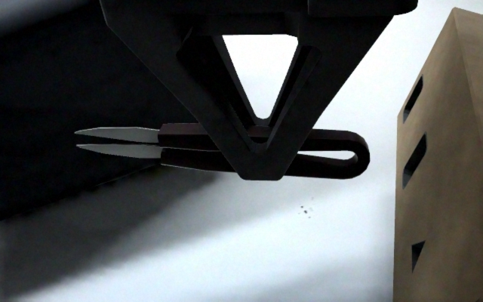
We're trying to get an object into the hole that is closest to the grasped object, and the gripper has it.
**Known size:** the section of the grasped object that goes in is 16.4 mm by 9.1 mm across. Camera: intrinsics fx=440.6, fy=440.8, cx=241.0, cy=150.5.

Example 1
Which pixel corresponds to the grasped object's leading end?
(369, 156)
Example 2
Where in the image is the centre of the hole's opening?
(414, 160)
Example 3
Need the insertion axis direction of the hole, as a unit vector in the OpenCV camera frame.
[0.95, 0.31, -0.10]
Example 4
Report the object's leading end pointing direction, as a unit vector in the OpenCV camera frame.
[0.99, 0.06, -0.10]
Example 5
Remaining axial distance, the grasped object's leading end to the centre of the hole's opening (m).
0.0156 m
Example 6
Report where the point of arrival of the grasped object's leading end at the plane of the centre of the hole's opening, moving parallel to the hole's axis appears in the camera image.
(413, 170)
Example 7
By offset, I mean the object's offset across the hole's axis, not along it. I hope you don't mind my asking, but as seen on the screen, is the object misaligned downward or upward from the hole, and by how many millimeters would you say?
Downward, 3.3 mm
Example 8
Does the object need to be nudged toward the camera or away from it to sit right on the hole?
Away from it
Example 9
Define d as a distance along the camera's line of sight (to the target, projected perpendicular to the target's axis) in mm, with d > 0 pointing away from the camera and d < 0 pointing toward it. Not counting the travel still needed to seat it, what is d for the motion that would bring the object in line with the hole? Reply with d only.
3.3
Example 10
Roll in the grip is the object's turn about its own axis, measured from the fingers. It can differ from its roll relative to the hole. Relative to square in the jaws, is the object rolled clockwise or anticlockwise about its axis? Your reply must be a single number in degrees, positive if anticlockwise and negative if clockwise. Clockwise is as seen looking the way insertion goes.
6
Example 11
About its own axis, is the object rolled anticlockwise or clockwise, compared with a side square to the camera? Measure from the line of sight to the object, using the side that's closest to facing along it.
Clockwise
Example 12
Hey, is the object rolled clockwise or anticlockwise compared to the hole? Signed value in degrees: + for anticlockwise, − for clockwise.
7
